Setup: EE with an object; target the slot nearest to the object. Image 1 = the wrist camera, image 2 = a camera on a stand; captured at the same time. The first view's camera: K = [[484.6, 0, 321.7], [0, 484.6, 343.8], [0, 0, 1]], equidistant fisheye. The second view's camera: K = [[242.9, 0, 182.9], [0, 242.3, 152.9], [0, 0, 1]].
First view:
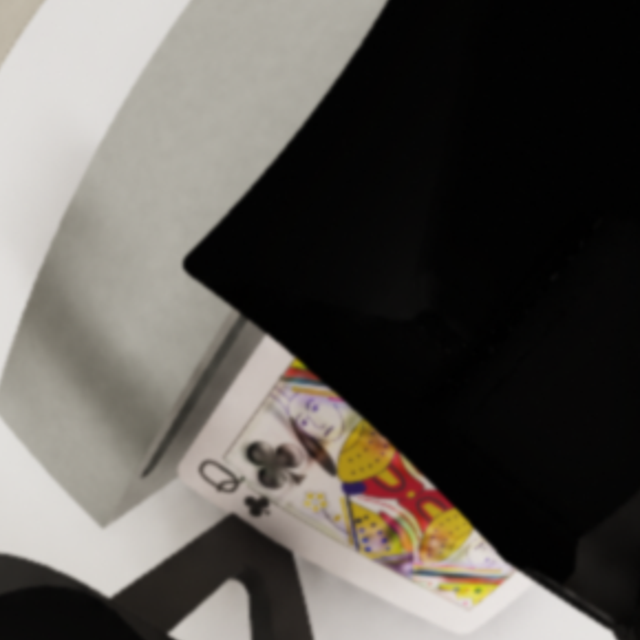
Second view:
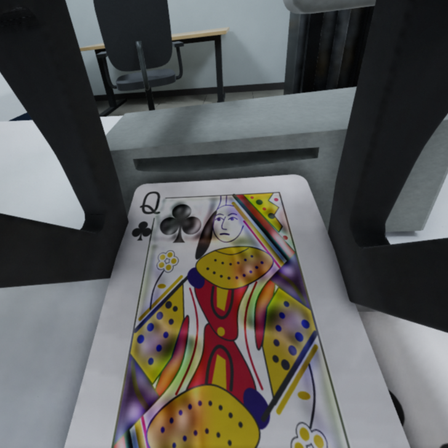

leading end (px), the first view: (236, 378)
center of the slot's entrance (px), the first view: (217, 360)
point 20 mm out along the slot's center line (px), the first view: (304, 432)
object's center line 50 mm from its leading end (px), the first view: (441, 511)
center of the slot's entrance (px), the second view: (221, 161)
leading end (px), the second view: (215, 179)
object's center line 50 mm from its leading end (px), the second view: (223, 389)
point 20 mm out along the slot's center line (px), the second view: (225, 200)
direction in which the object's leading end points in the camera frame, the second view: [0.07, -0.68, 0.73]
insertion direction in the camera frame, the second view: [0.09, -0.48, 0.87]
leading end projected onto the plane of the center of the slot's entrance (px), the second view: (215, 173)
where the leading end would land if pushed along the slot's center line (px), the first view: (222, 366)
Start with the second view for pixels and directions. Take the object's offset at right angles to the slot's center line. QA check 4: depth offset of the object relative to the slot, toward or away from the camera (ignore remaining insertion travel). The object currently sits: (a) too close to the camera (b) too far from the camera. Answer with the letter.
b
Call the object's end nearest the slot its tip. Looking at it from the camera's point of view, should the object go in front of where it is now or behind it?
front
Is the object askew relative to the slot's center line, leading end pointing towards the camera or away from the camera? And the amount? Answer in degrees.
towards, 14 degrees
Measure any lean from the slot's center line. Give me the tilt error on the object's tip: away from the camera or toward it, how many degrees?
Toward the camera, 14°
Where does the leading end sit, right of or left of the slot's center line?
left
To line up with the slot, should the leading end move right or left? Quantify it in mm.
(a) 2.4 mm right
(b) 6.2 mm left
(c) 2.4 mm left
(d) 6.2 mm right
a
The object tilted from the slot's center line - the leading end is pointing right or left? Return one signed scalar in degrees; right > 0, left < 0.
+1
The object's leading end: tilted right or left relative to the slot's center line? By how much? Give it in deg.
right, 1 degree
